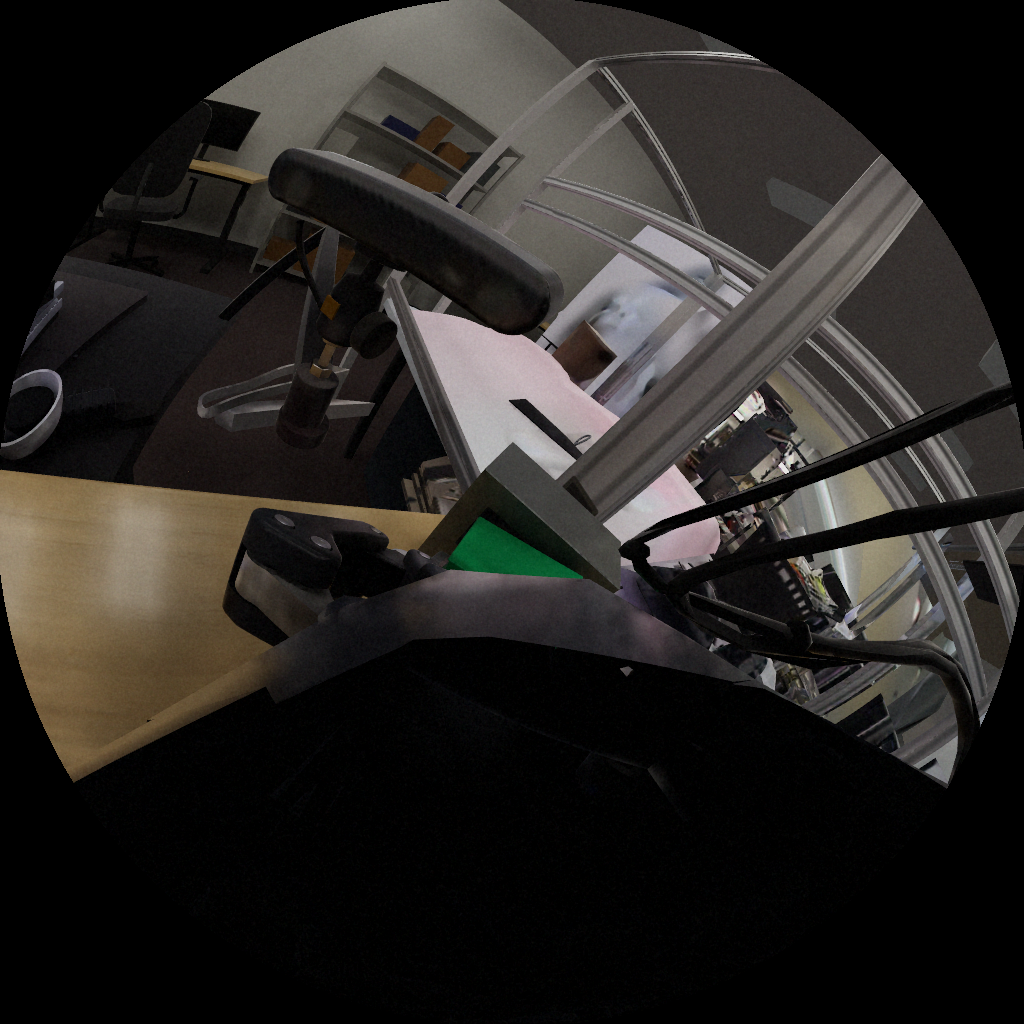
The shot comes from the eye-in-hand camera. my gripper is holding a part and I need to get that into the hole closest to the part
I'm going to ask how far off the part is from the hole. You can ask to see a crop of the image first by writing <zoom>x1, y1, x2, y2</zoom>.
<zoom>430, 450, 640, 660</zoom>
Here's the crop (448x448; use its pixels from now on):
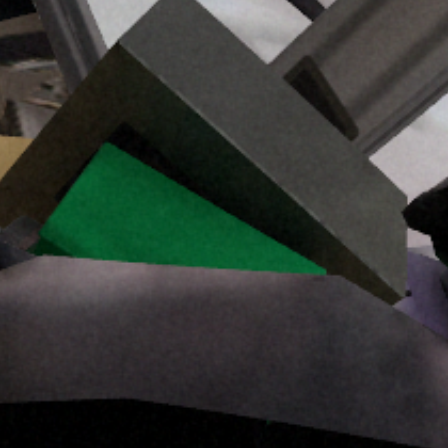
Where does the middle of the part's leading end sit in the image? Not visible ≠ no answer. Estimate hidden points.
[190, 246]
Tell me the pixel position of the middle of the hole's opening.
[181, 243]
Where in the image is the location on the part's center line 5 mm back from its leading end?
[184, 258]
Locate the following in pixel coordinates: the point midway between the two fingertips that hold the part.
[145, 332]
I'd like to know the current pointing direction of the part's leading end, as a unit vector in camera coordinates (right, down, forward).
[0.29, -0.49, 0.82]
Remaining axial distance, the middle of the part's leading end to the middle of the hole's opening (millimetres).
2.5 mm
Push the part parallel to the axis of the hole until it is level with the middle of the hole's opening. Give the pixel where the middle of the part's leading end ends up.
[192, 241]
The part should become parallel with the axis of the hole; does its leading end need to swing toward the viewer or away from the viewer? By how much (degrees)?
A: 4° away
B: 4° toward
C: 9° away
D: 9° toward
A
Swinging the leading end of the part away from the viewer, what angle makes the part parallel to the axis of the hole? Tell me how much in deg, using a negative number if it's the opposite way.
4
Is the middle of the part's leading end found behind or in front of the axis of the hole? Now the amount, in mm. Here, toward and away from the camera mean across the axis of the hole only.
In front, 2.2 mm
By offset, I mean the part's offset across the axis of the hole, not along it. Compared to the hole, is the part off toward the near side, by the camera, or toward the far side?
Toward the near side, 2.2 mm.
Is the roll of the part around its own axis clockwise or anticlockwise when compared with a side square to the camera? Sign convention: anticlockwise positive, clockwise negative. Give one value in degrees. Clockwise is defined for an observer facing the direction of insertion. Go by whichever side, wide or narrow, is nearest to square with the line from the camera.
-8
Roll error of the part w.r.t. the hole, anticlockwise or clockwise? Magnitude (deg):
Anticlockwise, 12°
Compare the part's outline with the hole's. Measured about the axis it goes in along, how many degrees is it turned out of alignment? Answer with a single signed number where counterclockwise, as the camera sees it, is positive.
+12 degrees
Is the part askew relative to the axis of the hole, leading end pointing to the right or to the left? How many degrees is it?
0°
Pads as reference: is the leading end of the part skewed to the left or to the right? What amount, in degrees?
Right, 2°
